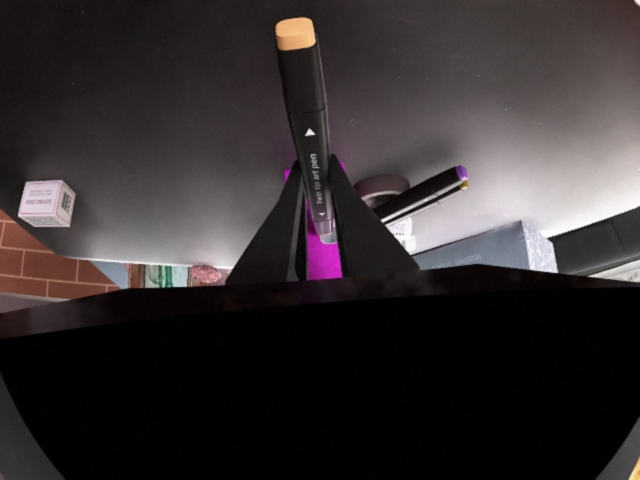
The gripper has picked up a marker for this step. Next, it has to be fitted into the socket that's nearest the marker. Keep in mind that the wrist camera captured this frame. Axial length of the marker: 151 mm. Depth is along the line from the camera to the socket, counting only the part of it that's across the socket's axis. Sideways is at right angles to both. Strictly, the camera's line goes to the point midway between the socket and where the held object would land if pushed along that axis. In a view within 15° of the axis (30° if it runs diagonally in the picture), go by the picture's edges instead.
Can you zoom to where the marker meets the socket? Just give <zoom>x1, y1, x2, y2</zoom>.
<zoom>260, 170, 360, 270</zoom>
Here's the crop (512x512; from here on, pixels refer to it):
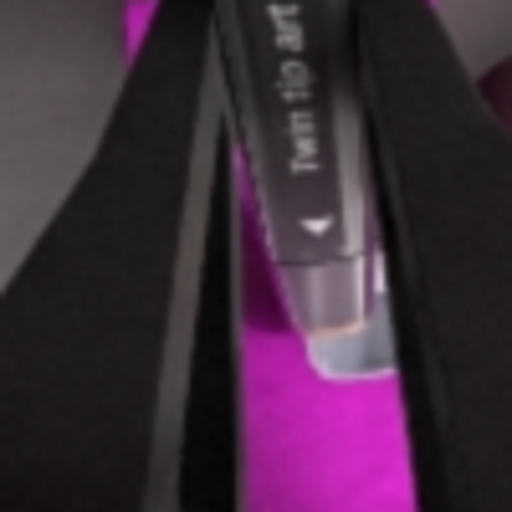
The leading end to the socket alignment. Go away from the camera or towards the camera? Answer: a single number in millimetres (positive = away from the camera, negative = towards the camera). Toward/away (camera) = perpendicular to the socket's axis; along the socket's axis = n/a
-3
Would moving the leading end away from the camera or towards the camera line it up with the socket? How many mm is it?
Towards, 3 mm
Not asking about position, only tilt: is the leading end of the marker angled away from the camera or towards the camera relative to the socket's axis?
Towards
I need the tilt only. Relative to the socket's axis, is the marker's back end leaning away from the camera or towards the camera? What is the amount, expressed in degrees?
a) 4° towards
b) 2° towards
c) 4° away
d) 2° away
c
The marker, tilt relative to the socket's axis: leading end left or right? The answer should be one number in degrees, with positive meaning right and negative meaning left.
-6
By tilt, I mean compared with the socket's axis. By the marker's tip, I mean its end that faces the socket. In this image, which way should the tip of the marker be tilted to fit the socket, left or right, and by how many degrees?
Right, 6 degrees
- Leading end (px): (329, 301)
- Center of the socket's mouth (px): (366, 315)
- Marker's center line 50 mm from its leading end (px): (304, 127)
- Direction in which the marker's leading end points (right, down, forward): [0.07, 0.34, 0.94]
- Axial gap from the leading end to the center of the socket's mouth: 2 mm
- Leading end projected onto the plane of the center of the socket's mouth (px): (331, 306)
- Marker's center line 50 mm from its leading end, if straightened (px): (271, 171)
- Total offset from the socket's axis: 5 mm
